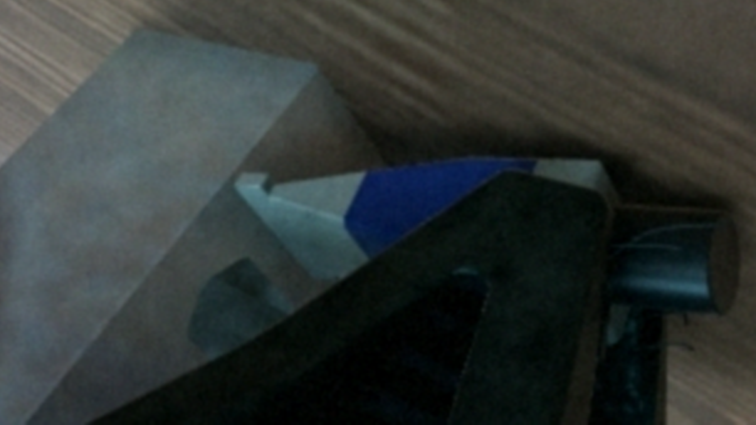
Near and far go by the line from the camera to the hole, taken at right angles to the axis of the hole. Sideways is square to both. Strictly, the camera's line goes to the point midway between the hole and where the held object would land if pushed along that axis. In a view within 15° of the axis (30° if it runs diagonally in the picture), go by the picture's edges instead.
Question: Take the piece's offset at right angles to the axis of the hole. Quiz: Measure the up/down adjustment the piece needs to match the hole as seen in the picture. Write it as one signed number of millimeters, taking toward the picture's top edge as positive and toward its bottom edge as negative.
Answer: -13.9 mm
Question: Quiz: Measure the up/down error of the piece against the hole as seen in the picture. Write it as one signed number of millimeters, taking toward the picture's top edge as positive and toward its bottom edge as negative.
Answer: +13.9 mm
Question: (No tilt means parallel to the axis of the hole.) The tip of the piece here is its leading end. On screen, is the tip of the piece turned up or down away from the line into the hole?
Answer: down
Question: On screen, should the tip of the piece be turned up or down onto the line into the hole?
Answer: up
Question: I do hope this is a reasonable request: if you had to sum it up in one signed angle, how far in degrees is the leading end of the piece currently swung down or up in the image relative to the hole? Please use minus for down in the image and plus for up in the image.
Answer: -12°
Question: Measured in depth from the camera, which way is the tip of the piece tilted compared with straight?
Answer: Toward the camera
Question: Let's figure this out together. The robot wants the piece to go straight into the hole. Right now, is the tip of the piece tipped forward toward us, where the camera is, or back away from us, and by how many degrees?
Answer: Forward toward us, 4 degrees.
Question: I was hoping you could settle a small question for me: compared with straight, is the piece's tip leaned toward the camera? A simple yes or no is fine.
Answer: Yes
